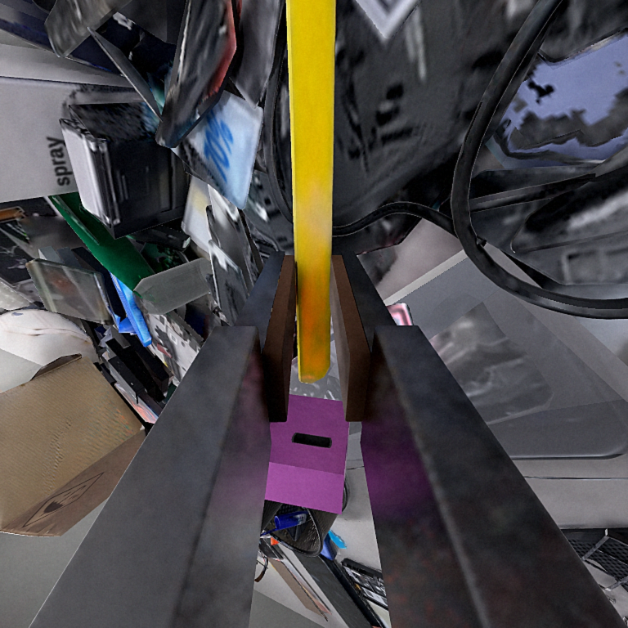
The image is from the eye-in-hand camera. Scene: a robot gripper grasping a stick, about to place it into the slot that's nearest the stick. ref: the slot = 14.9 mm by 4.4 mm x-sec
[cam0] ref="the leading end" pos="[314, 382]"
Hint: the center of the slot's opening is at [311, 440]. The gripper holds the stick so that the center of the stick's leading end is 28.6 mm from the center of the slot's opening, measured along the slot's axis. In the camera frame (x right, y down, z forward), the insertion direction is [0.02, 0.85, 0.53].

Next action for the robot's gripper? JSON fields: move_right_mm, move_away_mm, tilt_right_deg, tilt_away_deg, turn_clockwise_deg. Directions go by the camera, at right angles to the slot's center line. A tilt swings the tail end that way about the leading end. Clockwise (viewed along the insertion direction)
{"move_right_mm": -1.6, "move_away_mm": -3.8, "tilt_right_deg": -1, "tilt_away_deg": -2, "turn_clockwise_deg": 34}
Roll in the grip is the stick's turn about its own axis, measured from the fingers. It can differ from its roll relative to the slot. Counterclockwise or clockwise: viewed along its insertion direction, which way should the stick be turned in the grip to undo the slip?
It should be turned clockwise in the grip.
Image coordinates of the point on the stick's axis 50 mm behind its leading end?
[312, 247]
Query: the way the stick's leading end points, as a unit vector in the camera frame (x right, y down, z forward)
[0.01, 0.86, 0.51]
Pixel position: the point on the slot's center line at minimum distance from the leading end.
[309, 390]
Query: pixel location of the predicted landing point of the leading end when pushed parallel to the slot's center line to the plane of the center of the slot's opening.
[315, 431]
